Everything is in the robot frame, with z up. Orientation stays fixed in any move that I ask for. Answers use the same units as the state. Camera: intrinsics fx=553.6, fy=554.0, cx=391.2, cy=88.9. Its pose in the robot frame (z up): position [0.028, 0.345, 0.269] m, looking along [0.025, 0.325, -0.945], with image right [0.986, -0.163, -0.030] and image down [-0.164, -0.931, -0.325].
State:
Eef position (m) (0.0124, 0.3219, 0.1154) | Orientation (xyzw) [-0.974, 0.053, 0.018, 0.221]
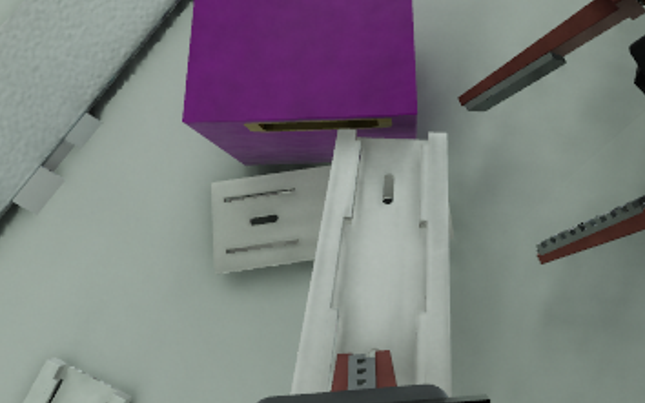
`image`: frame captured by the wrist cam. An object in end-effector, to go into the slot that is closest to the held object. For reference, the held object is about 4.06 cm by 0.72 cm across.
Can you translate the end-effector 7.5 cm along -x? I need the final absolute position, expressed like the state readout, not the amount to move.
(-0.0626, 0.3219, 0.1154)
